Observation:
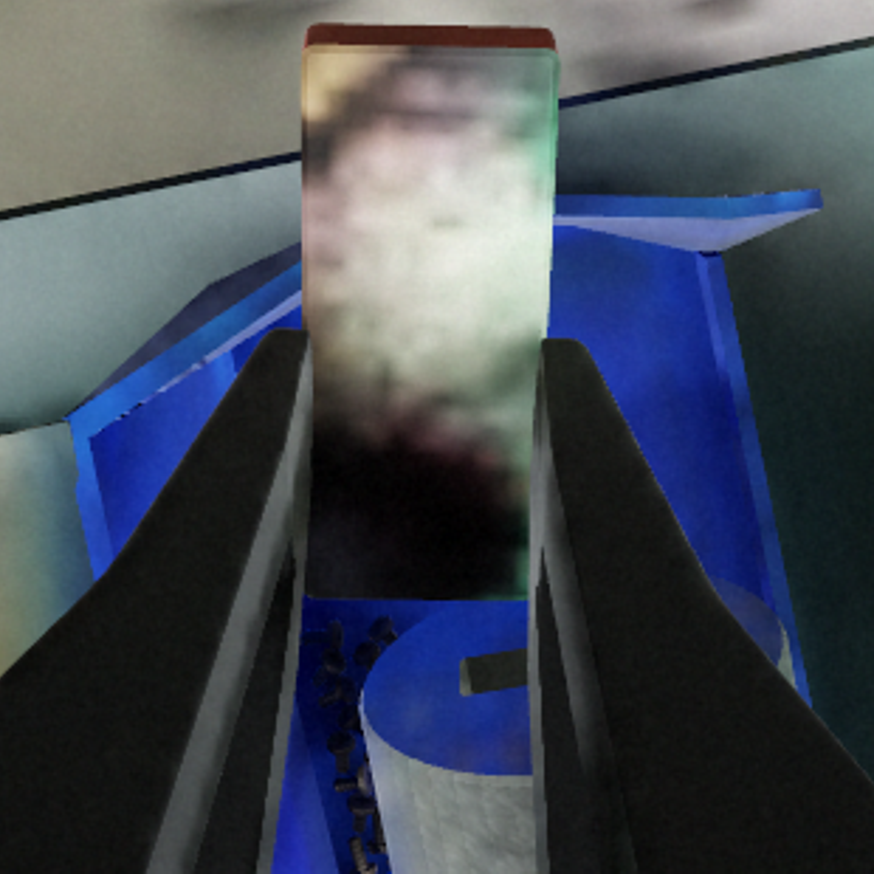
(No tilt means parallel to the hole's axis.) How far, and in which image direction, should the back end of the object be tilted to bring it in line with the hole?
11° to the left
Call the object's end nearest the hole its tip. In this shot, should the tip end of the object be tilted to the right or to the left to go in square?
It should be tilted to the right.
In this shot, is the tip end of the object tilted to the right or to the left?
It's tilted to the left.
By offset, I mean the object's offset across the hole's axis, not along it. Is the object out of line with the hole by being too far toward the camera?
Yes
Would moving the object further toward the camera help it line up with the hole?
No
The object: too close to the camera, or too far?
Too close
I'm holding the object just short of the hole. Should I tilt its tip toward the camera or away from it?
Toward the camera.
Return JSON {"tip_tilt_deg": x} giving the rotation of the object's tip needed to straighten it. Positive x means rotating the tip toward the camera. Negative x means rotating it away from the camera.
{"tip_tilt_deg": 13}
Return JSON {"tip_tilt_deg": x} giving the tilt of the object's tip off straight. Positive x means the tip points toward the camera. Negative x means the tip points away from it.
{"tip_tilt_deg": -13}
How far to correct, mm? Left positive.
-11 mm
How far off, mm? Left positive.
11 mm
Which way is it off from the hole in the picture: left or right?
Left
